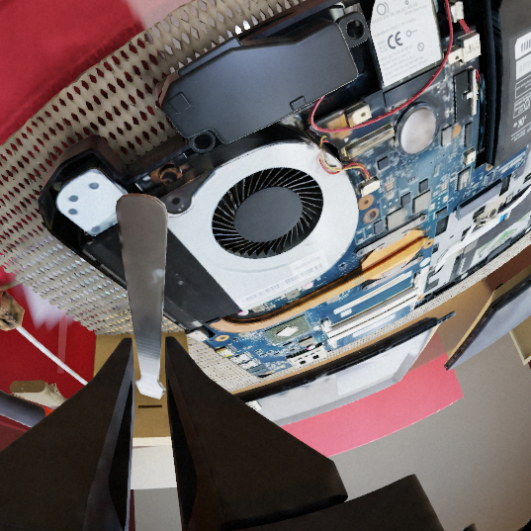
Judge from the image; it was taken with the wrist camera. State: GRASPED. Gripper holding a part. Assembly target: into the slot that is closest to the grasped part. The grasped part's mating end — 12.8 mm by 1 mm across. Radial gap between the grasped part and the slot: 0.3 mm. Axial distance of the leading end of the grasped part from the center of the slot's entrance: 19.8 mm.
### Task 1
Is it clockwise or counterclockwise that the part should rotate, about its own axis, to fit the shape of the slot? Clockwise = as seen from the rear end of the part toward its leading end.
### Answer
Counterclockwise
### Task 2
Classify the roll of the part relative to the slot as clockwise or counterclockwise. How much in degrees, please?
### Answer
18.1° clockwise
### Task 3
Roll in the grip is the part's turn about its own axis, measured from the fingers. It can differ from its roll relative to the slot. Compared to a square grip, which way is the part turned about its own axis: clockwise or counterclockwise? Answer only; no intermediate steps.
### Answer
Clockwise
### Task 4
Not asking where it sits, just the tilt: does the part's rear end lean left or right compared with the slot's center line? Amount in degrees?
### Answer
0.3° left
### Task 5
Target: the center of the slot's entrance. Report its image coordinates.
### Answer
(150, 406)
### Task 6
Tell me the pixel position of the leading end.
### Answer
(150, 396)
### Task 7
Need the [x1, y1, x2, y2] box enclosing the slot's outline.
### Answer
[137, 404, 162, 408]
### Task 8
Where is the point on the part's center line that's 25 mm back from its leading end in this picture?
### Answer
(149, 379)
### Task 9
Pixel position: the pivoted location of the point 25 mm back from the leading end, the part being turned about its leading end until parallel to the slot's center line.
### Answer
(149, 379)
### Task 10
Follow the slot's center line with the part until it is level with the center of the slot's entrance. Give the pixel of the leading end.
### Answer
(151, 406)
